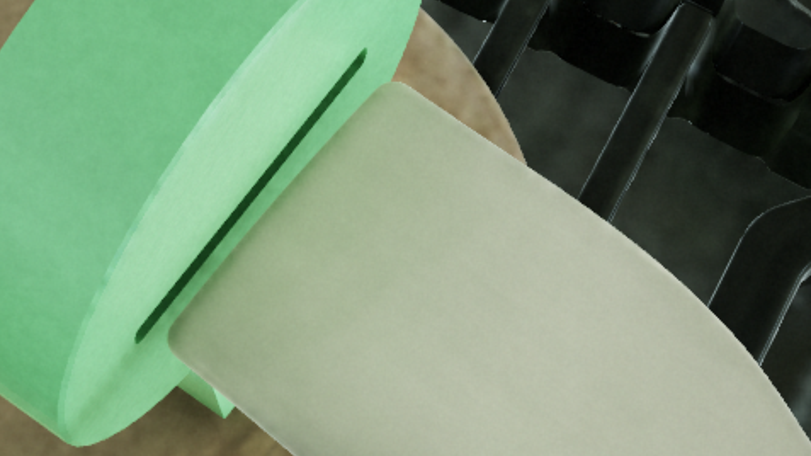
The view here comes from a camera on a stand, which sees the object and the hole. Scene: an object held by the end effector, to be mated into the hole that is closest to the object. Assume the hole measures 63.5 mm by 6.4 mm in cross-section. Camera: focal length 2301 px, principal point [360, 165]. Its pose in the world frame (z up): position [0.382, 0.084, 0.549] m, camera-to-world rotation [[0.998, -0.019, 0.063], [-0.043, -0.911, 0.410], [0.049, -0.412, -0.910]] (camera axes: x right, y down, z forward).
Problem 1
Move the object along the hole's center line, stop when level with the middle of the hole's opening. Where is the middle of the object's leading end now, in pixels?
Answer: [255, 190]
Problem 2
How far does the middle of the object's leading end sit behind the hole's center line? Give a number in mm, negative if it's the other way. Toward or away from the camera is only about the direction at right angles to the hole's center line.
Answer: 0.0
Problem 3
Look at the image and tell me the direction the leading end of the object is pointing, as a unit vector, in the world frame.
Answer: [-0.75, 0.66, -0.01]
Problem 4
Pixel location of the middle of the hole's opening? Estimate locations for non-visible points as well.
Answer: [254, 192]
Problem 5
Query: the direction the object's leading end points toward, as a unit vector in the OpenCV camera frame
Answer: [-0.78, -0.58, 0.23]
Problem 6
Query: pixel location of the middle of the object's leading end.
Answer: [272, 202]
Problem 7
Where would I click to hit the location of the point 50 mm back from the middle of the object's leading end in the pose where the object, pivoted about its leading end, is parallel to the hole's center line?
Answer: [527, 375]
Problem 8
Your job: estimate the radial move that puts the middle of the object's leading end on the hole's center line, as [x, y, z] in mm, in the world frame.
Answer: [-0.2, -0.2, -0.1]
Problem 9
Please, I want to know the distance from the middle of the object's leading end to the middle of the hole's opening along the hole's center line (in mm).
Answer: 3.5 mm
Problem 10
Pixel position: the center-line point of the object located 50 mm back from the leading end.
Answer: [517, 387]
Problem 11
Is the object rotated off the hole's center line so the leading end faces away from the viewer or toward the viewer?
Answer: away
